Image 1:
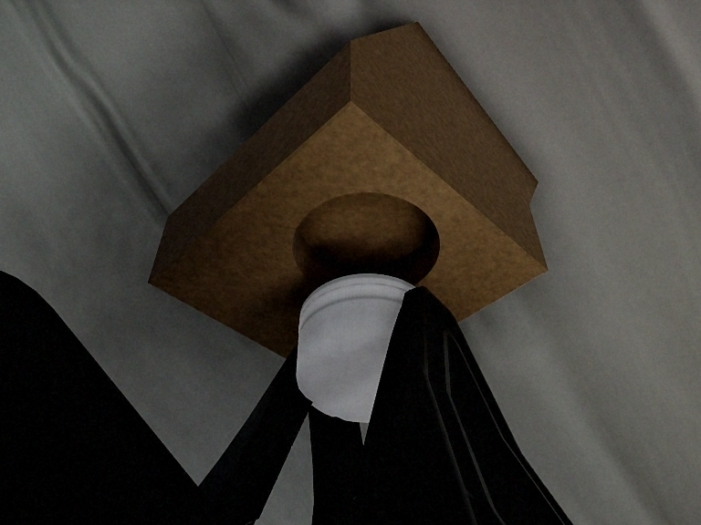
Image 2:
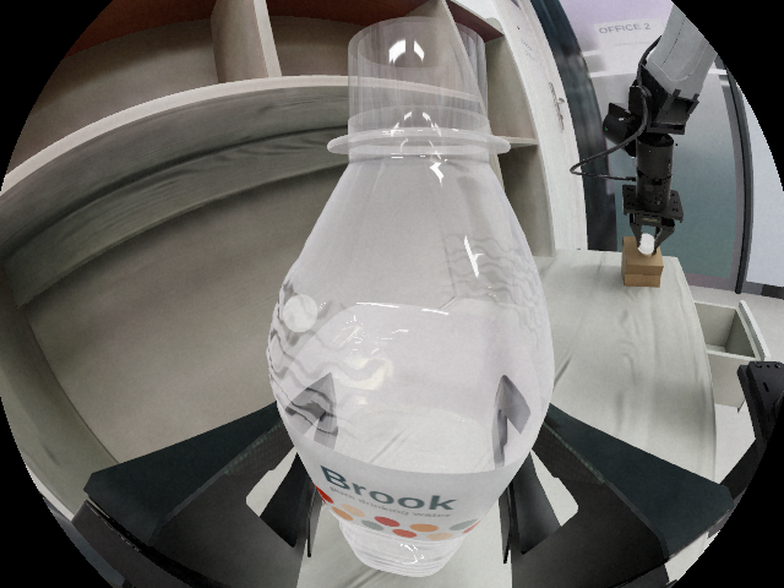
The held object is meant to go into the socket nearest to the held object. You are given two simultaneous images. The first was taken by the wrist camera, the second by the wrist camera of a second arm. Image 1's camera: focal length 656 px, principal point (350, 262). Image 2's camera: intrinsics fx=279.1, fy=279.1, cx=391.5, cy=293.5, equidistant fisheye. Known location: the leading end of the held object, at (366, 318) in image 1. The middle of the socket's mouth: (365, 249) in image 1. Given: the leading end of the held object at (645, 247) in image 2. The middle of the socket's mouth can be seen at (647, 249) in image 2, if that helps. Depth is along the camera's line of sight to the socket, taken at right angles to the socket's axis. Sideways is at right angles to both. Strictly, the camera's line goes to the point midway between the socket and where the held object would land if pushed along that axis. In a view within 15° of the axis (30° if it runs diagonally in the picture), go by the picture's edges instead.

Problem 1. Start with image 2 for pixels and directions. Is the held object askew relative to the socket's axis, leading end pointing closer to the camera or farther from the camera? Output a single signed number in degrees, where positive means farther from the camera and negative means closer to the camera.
+0.2

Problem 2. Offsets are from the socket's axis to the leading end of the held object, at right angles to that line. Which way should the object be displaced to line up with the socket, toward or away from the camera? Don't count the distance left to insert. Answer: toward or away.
away

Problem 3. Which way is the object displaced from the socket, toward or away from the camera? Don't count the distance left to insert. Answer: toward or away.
toward
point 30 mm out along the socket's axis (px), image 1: (367, 348)
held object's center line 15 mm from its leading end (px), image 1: (367, 369)
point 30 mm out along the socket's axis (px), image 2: (650, 237)
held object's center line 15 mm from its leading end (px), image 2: (646, 241)
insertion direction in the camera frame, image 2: [0.49, 0.58, 0.65]
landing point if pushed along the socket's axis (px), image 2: (644, 252)
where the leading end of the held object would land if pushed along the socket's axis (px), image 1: (365, 282)
